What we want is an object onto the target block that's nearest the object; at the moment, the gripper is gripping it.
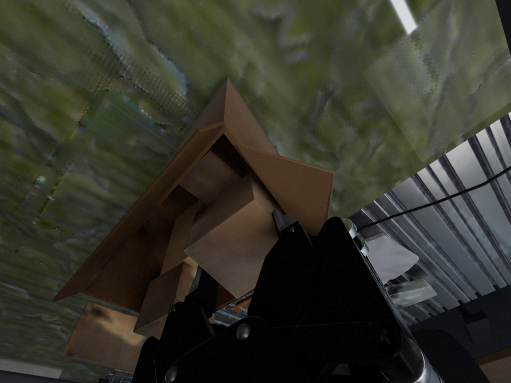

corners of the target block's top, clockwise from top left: [174, 182], [210, 149], [246, 181], [211, 209]
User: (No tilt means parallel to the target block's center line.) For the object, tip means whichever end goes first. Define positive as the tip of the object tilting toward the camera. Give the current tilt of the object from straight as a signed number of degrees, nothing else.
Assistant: -14
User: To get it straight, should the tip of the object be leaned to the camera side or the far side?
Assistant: Lean it 14° to the camera side.
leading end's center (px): [242, 216]
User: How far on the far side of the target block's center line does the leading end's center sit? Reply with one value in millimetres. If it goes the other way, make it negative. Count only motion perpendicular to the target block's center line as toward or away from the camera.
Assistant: -8.1
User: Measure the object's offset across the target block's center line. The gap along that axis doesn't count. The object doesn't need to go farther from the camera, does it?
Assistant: Yes, it does.
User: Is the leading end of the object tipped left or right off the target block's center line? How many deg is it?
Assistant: 1 deg right
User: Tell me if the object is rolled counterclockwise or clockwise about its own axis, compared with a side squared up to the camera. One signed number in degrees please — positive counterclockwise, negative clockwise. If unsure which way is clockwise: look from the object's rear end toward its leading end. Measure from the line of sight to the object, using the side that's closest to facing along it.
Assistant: 36
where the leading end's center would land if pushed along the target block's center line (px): [240, 177]
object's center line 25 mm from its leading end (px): [243, 230]
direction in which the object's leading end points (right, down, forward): [-0.08, -0.38, 0.92]
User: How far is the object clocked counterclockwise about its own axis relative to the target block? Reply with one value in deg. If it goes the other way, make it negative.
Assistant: -5
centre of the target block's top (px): [211, 182]
